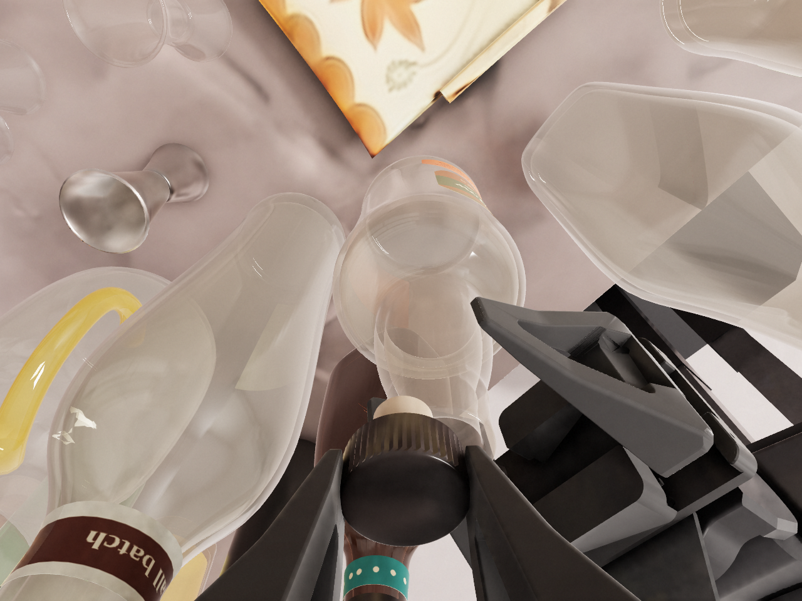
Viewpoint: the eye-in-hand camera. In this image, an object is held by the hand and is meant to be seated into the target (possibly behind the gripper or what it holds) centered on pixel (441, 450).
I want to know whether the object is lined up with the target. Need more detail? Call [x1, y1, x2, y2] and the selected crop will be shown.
[270, 250, 550, 530]
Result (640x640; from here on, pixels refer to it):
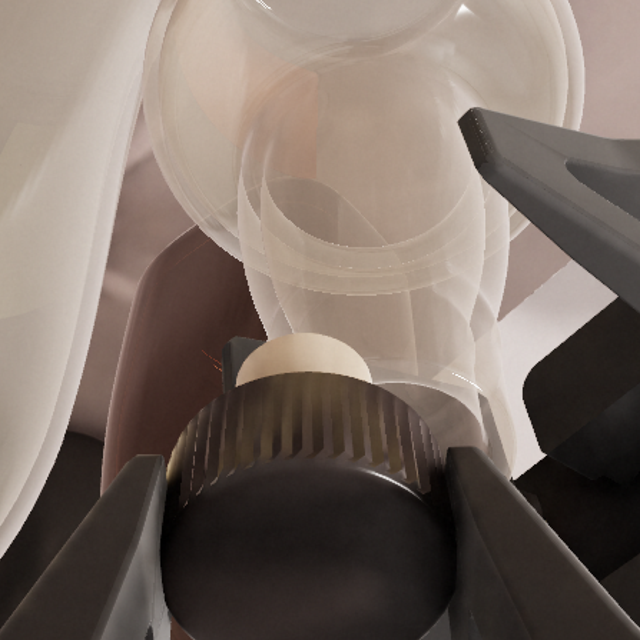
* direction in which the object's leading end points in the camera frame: [-0.01, -0.43, 0.90]
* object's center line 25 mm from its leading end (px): (308, 558)
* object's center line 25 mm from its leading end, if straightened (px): (301, 564)
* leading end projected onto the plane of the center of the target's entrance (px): (303, 376)
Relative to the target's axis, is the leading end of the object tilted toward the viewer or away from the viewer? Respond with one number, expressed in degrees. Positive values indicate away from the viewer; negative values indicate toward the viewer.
2
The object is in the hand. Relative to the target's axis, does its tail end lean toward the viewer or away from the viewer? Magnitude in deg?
toward, 2 deg
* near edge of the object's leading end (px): (300, 327)
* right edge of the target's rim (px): (489, 456)
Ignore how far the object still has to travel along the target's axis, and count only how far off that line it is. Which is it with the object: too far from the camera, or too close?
Too close to the camera, 13.1 mm.
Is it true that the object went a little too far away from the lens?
No
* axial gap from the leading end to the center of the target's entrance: 0.10 cm
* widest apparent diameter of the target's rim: 192 px
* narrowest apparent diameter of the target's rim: 141 px
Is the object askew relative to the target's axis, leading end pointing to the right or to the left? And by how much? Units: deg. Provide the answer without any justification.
left, 2 deg
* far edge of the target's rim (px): (393, 527)
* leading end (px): (303, 382)
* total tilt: 2 deg
